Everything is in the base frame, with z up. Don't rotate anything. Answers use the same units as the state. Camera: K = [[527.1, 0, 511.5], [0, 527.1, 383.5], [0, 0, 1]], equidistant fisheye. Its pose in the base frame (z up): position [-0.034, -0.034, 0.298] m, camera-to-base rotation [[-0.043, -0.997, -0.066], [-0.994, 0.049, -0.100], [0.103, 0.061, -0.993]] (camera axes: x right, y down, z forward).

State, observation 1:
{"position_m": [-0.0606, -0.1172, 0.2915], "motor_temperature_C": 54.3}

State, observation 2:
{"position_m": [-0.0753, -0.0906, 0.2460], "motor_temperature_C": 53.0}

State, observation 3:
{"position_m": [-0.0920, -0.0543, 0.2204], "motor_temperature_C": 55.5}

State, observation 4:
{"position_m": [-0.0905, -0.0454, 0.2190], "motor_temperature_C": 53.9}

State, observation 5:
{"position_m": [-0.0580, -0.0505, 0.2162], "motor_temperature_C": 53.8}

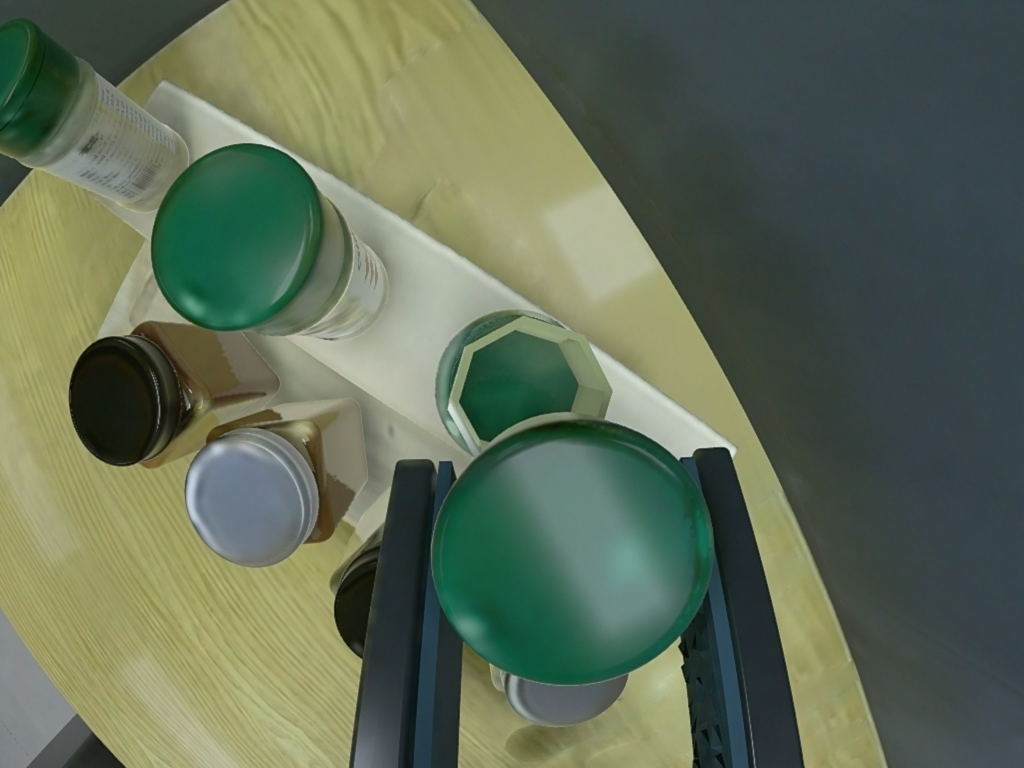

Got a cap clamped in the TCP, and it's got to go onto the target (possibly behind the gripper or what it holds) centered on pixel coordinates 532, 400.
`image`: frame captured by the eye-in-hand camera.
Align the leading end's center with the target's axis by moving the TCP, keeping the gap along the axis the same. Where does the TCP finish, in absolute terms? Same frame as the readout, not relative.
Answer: [-0.0397, -0.0473, 0.2162]

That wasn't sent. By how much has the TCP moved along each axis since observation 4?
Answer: [0.0325, -0.0051, -0.0028]

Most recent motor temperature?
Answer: 53.8 C
